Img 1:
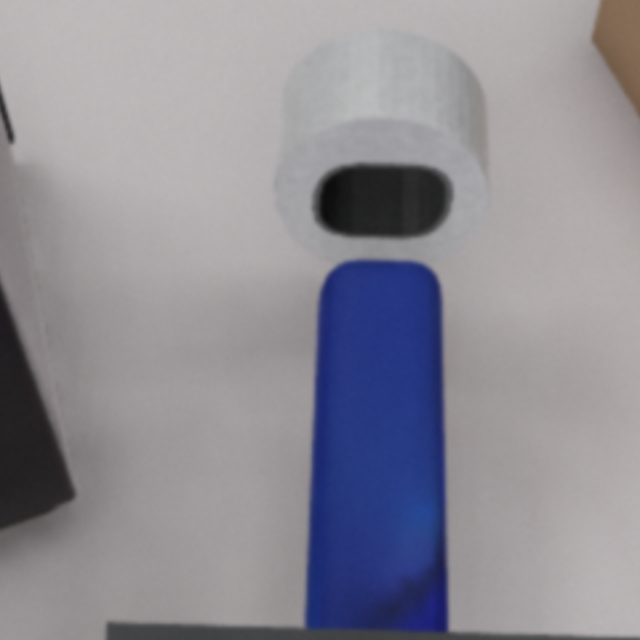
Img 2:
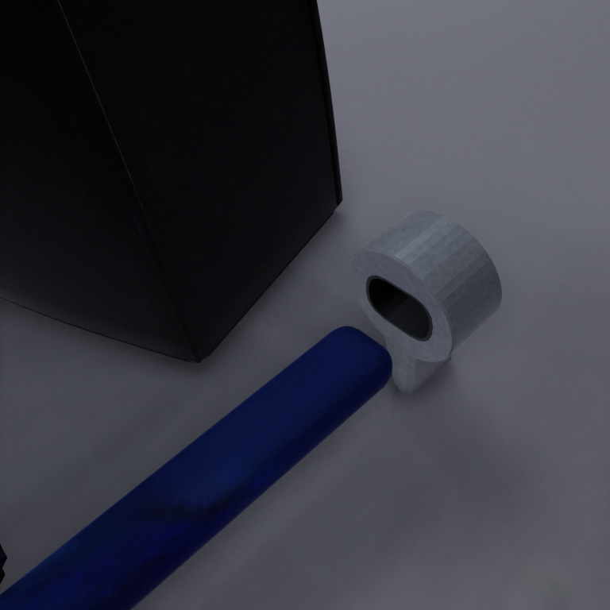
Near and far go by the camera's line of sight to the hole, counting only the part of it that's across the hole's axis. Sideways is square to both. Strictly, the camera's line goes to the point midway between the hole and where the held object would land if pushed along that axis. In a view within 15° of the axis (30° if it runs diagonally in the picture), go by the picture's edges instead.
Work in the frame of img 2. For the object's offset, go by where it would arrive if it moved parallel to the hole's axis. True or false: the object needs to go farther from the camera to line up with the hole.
False
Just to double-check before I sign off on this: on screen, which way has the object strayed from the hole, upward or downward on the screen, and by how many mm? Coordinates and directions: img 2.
Downward, 3.1 mm
